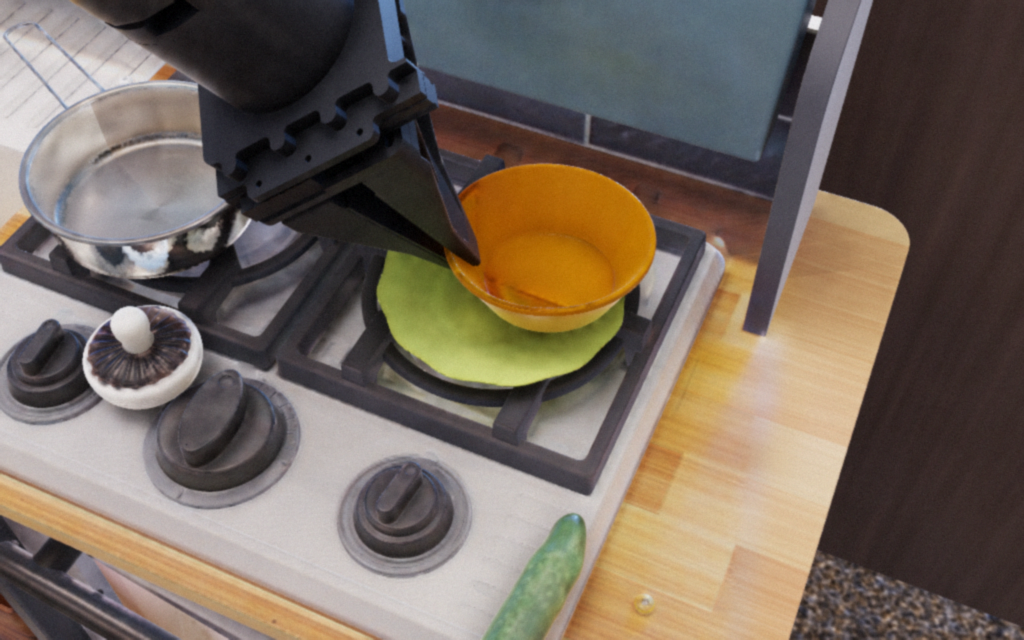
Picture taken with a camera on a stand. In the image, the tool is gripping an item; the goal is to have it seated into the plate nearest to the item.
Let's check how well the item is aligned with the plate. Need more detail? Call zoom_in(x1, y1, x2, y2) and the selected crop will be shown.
zoom_in(260, 0, 780, 520)
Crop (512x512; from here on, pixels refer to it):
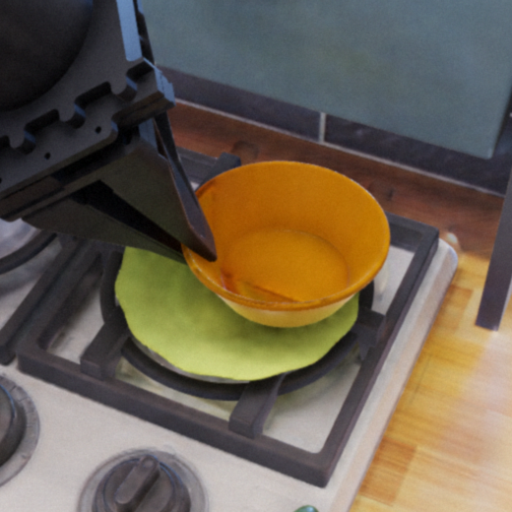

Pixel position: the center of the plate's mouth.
(244, 276)

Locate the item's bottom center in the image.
(284, 279)

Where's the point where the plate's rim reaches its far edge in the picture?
(246, 204)

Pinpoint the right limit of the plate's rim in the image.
(344, 277)

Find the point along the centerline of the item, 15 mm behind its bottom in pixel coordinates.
(284, 251)

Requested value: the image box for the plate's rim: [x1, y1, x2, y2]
[144, 205, 343, 356]

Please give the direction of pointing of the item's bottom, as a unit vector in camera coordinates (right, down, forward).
[0.02, 0.68, 0.73]

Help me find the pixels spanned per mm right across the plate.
2.5

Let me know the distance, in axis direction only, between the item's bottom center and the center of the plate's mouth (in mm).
5

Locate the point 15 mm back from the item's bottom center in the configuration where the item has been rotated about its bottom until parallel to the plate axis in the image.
(285, 253)

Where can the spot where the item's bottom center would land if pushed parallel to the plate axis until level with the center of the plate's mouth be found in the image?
(284, 287)

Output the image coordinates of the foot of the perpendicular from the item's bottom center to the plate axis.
(244, 268)

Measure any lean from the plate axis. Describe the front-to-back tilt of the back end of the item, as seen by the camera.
Leaning away from the camera

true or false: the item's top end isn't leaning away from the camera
false

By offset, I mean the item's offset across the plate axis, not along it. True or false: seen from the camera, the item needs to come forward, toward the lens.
False

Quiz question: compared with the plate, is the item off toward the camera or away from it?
Toward it
